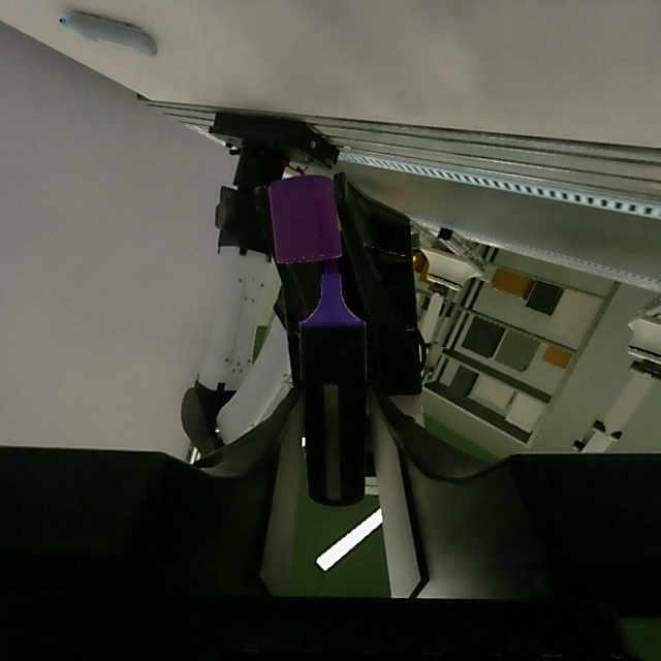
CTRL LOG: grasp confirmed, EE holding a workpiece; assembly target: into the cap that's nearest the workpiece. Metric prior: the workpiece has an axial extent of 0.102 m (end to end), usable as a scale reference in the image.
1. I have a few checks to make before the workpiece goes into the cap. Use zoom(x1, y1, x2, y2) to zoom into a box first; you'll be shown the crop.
zoom(250, 210, 410, 370)
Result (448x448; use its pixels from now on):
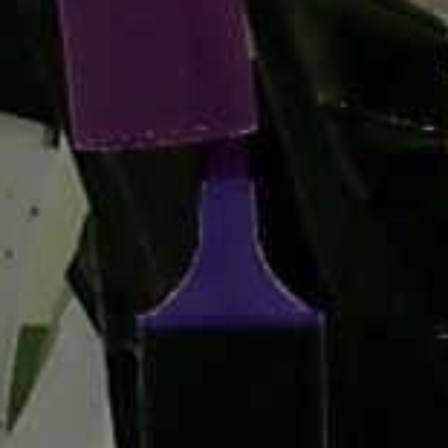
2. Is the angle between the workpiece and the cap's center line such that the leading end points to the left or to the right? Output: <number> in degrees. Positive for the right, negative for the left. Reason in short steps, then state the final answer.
Leading end at (226, 137)
30 mm back along its center line: (231, 340)
If it were straight, that would be at (247, 338)
The difference has a component of 16.6 px to the left
At about 6.69 px/mm, that's 16.6 / 6.69 = 2.5 mm
Its tail end leans asin(2.5 / 30) = 5° that way, so its leading end points to the right
Final answer: 5
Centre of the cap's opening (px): (166, 138)
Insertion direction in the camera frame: [-0.11, -0.99, -0.10]
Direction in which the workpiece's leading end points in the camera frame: [-0.02, -1.00, -0.04]
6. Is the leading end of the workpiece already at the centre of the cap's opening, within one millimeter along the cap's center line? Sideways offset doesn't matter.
Yes
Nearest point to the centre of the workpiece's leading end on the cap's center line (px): (166, 142)
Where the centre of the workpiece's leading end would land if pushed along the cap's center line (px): (226, 132)
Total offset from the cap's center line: 8.9 mm
